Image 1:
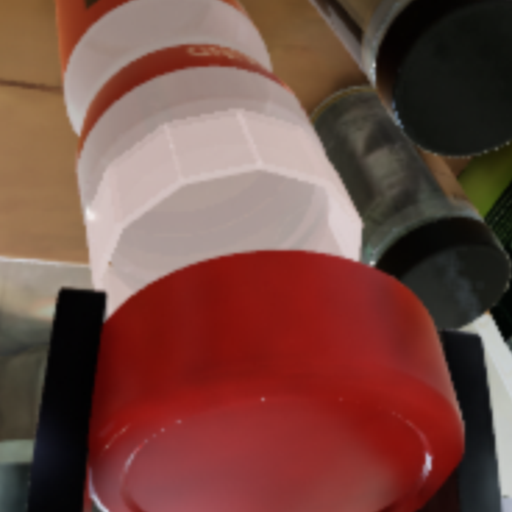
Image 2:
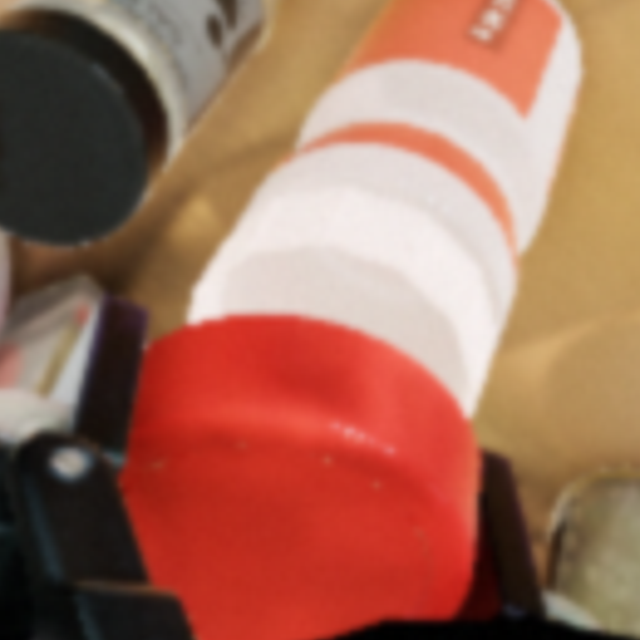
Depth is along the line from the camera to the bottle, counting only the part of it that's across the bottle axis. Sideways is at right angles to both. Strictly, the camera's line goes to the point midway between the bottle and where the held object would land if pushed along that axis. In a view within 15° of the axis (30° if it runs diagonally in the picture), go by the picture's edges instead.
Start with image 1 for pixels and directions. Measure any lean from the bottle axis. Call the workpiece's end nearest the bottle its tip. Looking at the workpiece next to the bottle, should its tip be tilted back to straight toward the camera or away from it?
Its tip should be tilted back toward the camera.

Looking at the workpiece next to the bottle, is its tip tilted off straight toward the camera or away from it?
Its tip is tilted off away from the camera.

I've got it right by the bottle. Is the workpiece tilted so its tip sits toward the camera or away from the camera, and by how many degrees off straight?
Tip away from the camera, 5°

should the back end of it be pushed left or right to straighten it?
right
